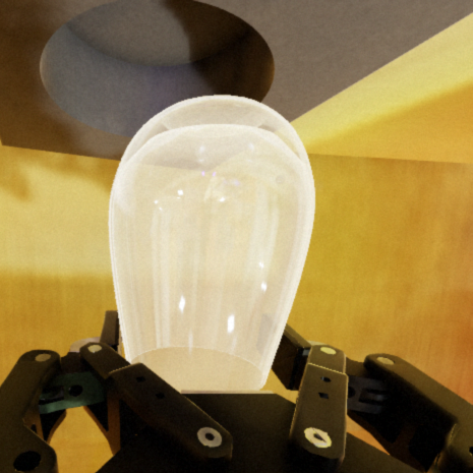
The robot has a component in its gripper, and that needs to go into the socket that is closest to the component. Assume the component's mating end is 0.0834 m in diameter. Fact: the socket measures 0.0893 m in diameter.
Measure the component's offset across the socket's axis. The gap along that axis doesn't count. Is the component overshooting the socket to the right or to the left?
right

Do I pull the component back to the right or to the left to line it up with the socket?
left

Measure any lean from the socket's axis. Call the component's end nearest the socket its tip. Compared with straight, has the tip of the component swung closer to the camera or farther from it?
closer

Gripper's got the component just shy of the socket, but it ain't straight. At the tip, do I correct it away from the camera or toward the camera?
Away

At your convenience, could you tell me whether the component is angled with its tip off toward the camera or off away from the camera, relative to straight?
Toward
